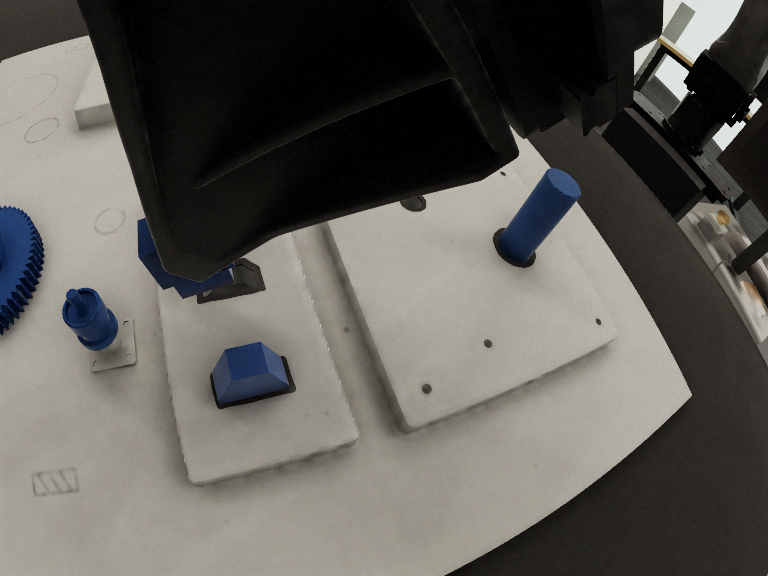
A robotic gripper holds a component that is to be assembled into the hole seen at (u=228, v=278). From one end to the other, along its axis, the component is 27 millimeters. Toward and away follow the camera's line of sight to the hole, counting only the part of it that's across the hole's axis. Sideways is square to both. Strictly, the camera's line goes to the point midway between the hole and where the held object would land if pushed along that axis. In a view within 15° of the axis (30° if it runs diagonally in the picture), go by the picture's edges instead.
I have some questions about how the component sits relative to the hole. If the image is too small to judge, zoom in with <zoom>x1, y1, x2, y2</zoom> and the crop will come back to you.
<zoom>160, 230, 310, 380</zoom>
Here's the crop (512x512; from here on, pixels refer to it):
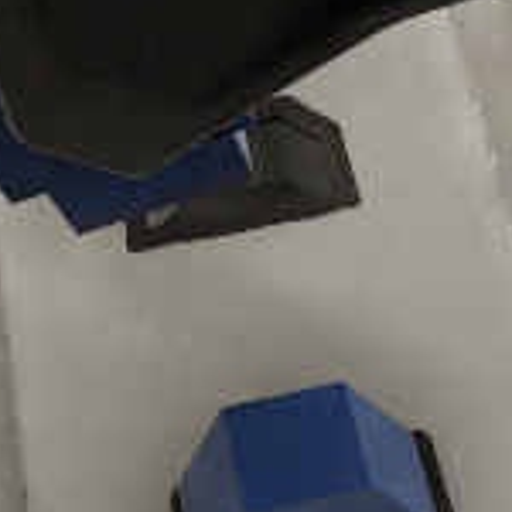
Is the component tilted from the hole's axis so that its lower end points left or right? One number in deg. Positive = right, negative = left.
10
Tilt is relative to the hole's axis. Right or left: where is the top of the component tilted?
left
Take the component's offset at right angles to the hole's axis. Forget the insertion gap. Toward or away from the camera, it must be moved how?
Away from the camera
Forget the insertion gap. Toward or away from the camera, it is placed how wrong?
Too much toward the camera
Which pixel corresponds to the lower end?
[158, 169]
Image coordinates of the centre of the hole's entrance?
[232, 167]
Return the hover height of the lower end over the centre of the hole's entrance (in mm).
13 mm
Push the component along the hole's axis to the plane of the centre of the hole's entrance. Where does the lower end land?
[176, 244]
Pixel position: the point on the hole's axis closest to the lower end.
[220, 88]
